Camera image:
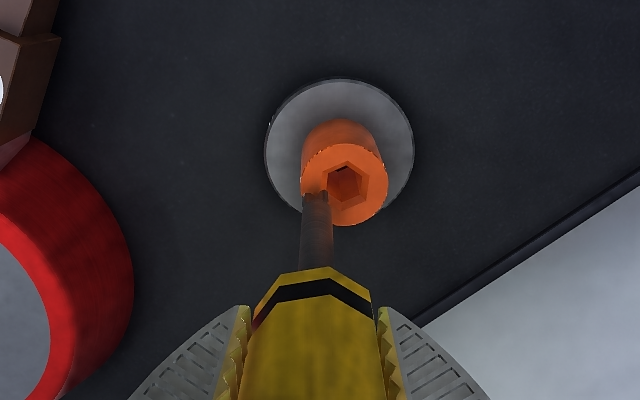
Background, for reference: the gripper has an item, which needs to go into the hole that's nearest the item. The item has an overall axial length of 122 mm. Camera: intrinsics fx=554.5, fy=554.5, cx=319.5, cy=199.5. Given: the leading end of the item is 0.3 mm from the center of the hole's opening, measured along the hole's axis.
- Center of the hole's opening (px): [344, 186]
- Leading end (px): [317, 200]
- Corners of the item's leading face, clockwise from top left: [303, 191], [326, 187], [330, 209], [307, 213]
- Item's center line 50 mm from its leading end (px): [316, 281]
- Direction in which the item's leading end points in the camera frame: [0.00, -0.38, 0.92]
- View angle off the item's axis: 22°
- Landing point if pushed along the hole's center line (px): [317, 200]
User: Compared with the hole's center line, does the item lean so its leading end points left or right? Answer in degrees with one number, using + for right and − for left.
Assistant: 1
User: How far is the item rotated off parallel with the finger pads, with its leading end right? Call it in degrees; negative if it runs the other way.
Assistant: 0
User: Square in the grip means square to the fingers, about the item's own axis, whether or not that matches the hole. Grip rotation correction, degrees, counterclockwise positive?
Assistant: -11°
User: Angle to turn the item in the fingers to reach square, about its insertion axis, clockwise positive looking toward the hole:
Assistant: +11°
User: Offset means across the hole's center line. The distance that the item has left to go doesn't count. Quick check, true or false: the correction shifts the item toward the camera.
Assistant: True
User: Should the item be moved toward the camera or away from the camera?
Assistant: toward the camera
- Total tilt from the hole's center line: 1°
